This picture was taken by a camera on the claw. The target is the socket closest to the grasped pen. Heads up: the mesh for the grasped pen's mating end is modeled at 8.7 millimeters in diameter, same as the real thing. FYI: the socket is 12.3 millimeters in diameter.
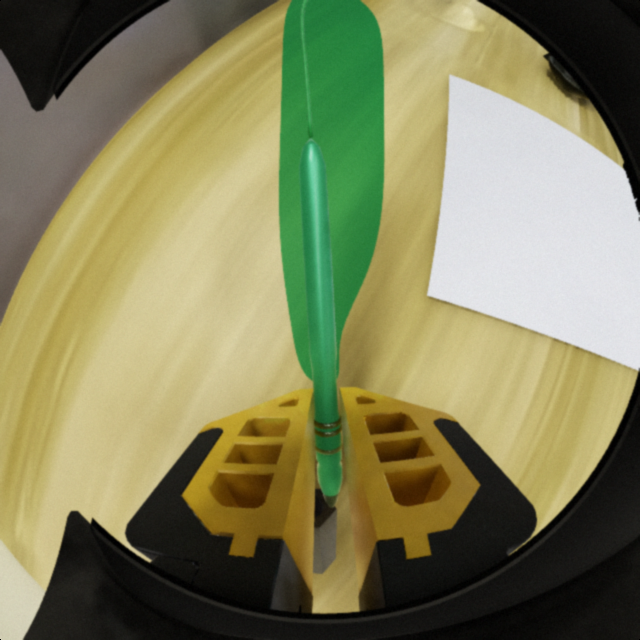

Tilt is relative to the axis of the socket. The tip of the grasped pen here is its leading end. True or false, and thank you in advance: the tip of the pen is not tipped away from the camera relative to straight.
True

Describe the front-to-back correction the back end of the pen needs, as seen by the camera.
Leaning toward the camera

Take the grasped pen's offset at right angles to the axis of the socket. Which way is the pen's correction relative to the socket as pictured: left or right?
Left

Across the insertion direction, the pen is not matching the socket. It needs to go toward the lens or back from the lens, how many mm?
Back from the lens, 2.6 mm.

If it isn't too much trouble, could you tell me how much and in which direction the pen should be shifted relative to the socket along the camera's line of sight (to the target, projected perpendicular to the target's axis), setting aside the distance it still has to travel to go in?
2.6 mm away from the camera
